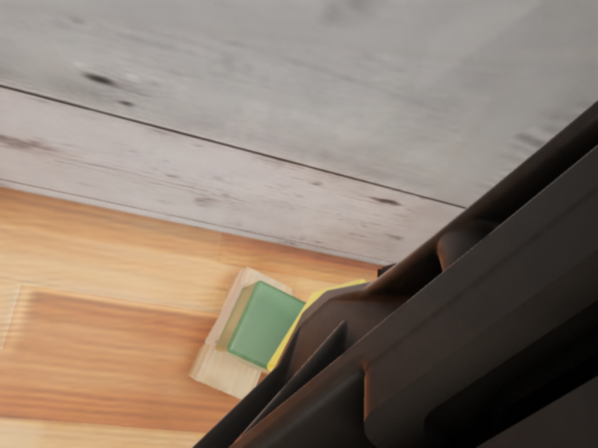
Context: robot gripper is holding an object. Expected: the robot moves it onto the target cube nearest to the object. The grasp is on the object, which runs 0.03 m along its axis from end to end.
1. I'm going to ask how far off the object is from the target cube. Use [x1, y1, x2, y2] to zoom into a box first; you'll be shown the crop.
[170, 178, 440, 448]
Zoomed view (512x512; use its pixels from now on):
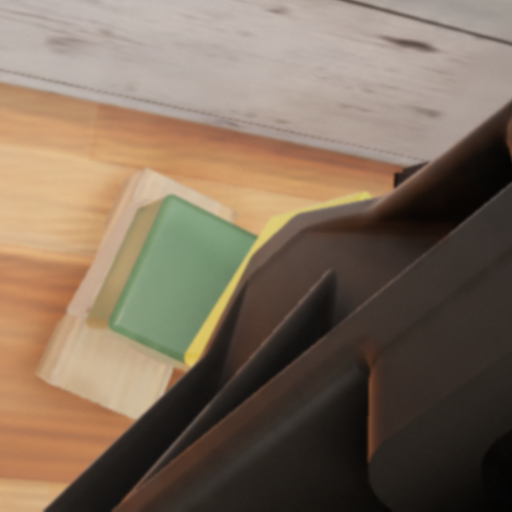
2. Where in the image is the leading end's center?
(291, 334)
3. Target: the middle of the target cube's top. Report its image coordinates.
(201, 287)
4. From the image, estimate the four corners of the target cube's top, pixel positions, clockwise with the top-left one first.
(169, 190), (288, 249), (234, 386), (106, 328)
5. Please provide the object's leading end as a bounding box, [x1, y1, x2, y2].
[179, 212, 391, 462]
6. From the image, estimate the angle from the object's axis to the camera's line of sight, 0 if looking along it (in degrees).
28°
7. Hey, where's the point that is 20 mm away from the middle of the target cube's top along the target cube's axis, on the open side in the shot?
(233, 285)
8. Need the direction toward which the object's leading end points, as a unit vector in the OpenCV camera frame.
[-0.42, 0.25, 0.87]
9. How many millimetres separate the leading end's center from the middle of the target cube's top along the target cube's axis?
34 mm
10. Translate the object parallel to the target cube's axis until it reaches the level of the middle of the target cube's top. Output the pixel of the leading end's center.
(227, 327)
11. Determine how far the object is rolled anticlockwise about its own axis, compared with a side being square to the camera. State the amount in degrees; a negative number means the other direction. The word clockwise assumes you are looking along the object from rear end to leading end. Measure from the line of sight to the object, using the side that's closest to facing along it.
-35
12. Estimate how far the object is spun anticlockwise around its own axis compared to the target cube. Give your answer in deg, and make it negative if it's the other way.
-12
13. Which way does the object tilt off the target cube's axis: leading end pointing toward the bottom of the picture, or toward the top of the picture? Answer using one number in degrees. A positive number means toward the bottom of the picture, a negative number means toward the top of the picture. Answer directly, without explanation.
2
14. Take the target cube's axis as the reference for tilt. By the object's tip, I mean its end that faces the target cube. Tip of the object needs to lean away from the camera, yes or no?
Yes
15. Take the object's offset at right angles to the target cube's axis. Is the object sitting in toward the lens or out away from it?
out
